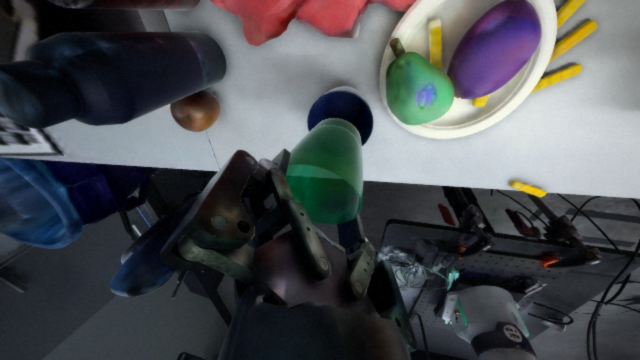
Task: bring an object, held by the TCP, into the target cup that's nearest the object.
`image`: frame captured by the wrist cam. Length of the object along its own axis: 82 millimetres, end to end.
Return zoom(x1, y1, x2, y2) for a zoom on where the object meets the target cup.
zoom(260, 60, 430, 230)
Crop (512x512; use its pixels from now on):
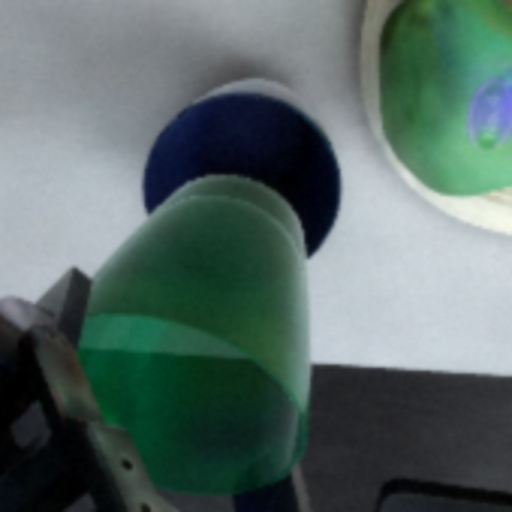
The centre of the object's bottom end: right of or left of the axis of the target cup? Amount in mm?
right, 0.8 mm
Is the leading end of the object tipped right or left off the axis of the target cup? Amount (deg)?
right, 3.1 deg
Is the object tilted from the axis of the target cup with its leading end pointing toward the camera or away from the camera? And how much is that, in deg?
toward, 14.2 deg
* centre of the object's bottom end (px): (231, 236)
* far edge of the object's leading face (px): (219, 287)
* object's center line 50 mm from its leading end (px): (196, 337)
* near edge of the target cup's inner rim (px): (265, 98)
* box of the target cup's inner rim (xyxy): [146, 96, 337, 280]
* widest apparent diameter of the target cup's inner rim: 191 px
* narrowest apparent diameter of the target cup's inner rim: 183 px
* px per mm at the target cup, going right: 2.5
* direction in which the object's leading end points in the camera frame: [0.26, -0.73, 0.63]
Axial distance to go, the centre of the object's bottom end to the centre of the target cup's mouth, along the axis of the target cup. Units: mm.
Can't tell exactly at this size: roughly 15 to 43 mm. A closer look would help.
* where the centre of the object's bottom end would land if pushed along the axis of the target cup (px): (242, 196)
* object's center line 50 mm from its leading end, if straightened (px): (212, 309)
